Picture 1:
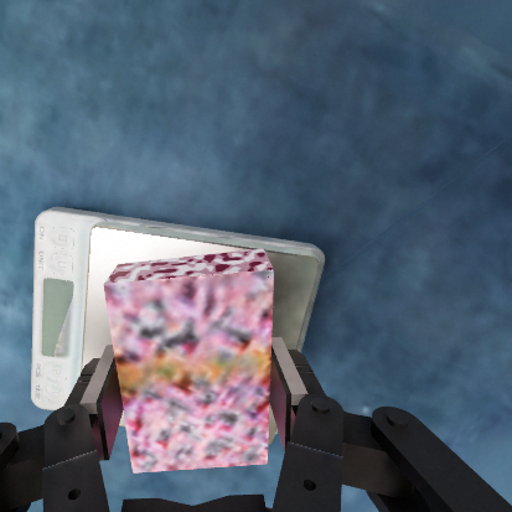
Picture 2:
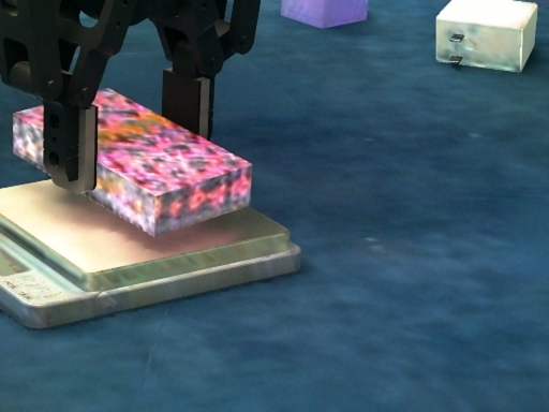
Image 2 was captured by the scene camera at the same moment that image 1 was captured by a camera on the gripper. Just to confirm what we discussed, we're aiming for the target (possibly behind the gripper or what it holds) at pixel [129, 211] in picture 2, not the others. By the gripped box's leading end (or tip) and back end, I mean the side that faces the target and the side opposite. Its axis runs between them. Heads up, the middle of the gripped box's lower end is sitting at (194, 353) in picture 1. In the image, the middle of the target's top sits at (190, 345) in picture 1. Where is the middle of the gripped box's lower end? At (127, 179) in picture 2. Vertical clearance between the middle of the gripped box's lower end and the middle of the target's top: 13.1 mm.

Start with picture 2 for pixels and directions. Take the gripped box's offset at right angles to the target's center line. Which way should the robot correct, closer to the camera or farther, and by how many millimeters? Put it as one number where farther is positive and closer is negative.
-5 mm
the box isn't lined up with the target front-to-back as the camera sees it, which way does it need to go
forward, toward the camera
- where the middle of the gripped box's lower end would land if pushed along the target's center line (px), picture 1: (195, 337)
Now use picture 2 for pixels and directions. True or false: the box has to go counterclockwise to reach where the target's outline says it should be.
False.
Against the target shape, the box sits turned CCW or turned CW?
CCW
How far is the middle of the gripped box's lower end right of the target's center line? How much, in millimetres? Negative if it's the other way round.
-1
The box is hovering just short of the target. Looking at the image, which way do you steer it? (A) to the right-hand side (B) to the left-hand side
A
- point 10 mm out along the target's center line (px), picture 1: (189, 358)
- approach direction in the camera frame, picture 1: [0.01, -0.28, 0.96]
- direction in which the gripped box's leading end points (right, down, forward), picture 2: [-0.14, 0.90, 0.42]
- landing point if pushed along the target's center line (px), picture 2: (127, 207)
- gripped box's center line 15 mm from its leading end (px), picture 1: (195, 379)
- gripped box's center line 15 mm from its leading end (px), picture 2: (131, 146)
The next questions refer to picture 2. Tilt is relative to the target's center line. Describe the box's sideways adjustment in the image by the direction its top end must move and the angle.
Left, 5°
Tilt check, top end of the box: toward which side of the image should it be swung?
Left
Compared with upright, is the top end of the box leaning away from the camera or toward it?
toward
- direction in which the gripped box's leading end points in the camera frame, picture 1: [-0.01, -0.38, 0.92]
